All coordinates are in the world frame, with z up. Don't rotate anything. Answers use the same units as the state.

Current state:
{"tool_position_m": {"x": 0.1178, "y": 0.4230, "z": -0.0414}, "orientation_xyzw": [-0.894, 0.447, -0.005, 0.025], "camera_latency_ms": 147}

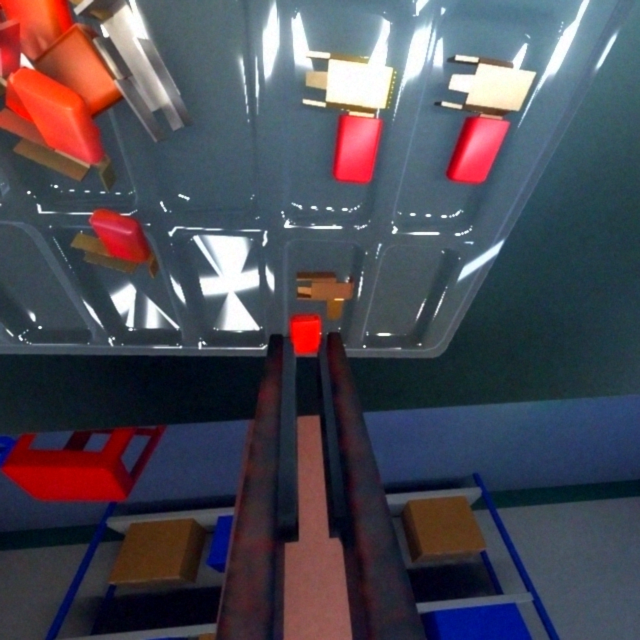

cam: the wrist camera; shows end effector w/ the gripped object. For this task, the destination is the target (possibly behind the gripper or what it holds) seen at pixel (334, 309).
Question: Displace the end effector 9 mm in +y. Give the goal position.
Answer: {"x": 0.1178, "y": 0.4320, "z": -0.0414}
